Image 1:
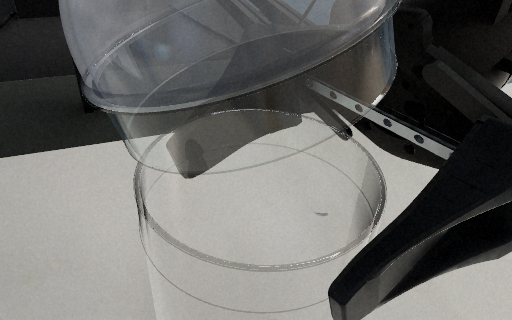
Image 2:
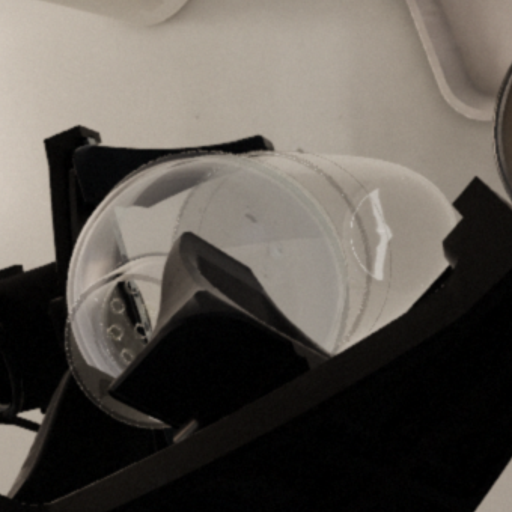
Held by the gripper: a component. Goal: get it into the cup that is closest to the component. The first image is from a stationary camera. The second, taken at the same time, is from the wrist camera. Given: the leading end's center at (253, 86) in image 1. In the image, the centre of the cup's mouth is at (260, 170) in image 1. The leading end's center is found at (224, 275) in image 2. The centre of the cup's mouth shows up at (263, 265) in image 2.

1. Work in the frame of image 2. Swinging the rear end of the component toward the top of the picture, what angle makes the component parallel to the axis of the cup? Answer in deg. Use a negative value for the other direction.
11

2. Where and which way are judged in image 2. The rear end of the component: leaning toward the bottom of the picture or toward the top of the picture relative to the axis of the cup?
Down

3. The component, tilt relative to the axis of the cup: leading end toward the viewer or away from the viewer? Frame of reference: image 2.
Away

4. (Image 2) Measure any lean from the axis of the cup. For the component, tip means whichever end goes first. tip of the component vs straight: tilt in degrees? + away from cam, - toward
+16°

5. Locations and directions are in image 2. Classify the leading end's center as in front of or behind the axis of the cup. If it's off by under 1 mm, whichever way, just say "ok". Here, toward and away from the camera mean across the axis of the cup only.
In front

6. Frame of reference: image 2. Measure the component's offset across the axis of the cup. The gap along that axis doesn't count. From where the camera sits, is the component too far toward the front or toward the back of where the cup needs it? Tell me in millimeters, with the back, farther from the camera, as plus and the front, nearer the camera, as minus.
-4.3 mm
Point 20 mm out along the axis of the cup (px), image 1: (264, 121)
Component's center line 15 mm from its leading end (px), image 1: (237, 38)
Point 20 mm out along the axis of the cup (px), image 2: (234, 271)
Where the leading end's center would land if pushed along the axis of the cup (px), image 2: (273, 265)
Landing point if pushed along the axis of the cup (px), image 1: (249, 172)
